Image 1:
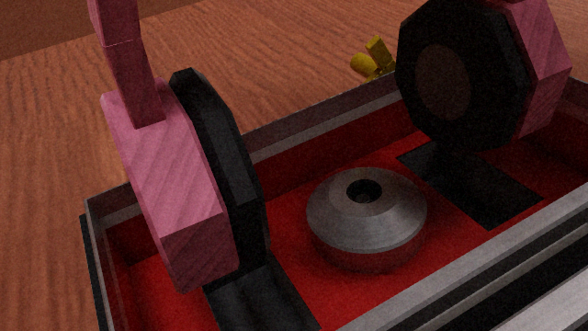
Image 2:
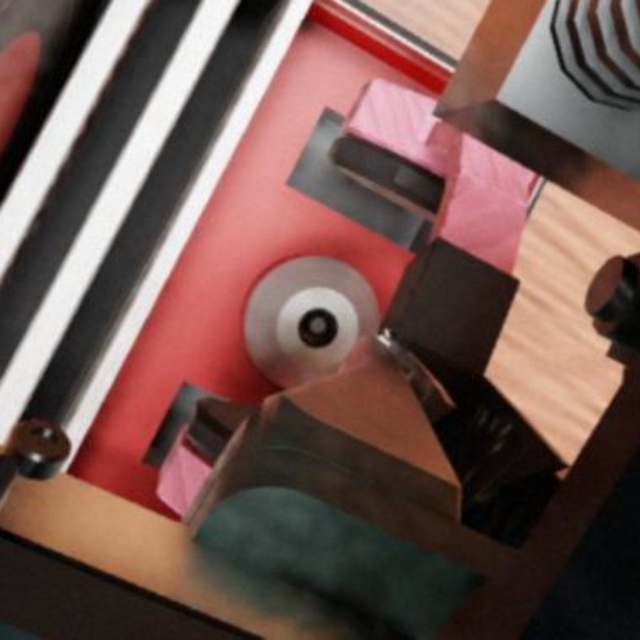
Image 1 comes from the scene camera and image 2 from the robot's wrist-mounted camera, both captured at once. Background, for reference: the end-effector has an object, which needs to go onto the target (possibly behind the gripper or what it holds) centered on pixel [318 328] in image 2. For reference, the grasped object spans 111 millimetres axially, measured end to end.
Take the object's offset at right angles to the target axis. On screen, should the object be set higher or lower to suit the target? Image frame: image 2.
lower

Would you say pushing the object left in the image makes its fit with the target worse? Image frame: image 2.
No

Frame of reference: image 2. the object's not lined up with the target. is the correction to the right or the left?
to the left

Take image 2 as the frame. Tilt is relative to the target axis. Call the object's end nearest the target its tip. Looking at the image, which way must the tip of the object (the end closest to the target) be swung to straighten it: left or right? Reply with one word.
left
